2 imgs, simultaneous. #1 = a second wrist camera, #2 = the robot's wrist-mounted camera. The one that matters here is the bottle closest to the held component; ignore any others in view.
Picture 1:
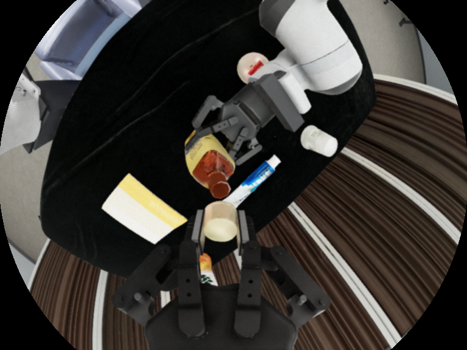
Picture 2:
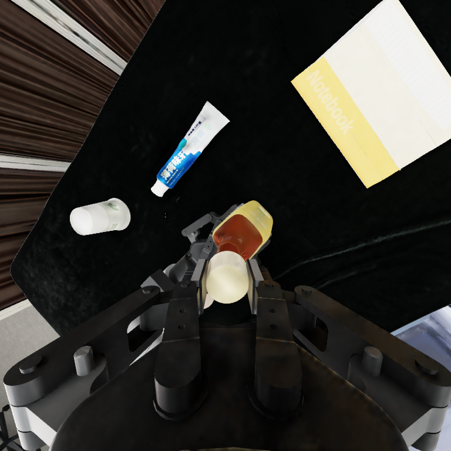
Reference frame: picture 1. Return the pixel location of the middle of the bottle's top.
[220, 190]

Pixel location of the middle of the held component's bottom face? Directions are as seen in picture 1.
[220, 212]

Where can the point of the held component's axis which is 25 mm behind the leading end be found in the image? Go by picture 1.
[220, 230]

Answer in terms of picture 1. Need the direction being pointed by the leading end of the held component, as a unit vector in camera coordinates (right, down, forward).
[-0.05, -0.44, 0.90]

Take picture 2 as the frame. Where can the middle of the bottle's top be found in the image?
[228, 253]

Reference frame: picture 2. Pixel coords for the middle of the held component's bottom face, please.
[227, 268]

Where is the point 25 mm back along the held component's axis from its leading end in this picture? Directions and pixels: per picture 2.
[227, 285]

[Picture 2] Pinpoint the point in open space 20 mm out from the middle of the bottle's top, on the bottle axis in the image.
[223, 260]

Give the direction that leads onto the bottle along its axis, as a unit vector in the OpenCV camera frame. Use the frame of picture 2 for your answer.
[0.25, -0.20, 0.95]

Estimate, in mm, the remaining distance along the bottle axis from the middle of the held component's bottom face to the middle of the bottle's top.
37.1 mm

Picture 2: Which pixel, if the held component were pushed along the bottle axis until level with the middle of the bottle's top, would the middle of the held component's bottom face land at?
[236, 253]

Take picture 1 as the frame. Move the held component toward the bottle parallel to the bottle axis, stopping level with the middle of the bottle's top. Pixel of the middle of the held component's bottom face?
[213, 191]

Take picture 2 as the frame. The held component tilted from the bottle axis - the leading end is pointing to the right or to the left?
Left

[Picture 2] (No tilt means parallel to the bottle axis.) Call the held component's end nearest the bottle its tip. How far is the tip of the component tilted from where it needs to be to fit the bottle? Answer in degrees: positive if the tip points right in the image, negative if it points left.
-14°

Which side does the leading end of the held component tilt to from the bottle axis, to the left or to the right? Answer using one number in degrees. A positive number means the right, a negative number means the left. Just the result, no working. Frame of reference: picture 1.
13

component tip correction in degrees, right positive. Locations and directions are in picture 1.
-13
